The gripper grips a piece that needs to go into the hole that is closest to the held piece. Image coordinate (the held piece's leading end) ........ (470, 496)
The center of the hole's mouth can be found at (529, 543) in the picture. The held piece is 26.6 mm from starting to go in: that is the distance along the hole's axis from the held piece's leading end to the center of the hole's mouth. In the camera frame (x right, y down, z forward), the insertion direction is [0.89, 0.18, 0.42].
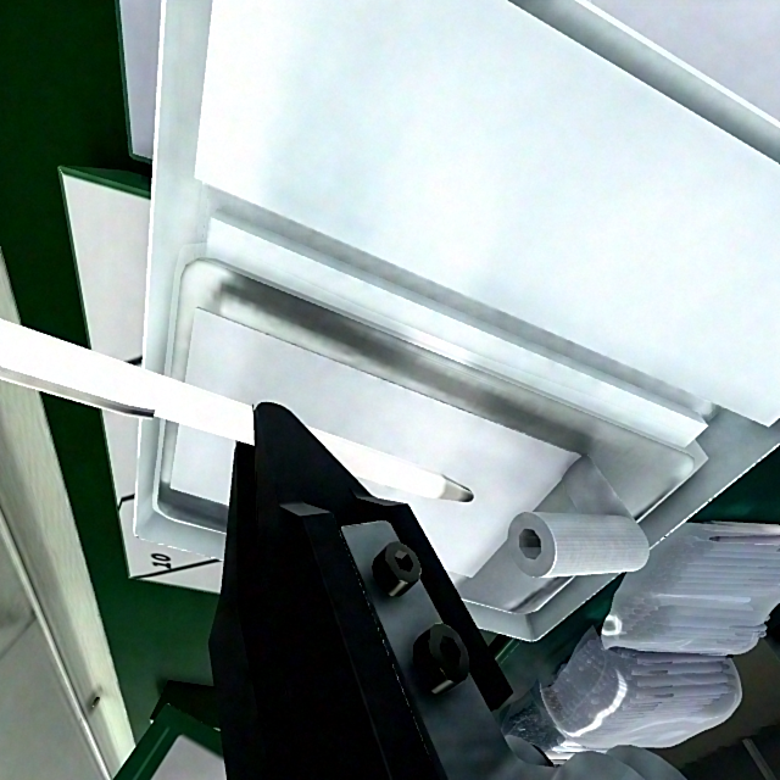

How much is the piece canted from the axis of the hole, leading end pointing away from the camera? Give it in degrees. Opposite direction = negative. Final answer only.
7
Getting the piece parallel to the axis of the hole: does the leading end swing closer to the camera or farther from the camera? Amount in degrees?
Closer, 7°
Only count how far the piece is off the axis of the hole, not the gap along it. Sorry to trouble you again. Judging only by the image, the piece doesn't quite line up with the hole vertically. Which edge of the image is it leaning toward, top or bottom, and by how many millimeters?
Top, 13.3 mm
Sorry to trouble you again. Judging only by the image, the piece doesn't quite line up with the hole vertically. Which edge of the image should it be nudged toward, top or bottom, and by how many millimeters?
Bottom, 13.3 mm
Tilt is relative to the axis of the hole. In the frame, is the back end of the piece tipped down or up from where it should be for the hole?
up
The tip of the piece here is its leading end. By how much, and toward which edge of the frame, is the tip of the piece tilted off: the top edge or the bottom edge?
10° toward the bottom edge
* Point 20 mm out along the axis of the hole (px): (482, 544)
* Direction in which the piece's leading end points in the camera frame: [0.81, 0.37, 0.45]
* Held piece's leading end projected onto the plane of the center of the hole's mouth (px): (534, 500)
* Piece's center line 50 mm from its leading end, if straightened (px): (304, 486)
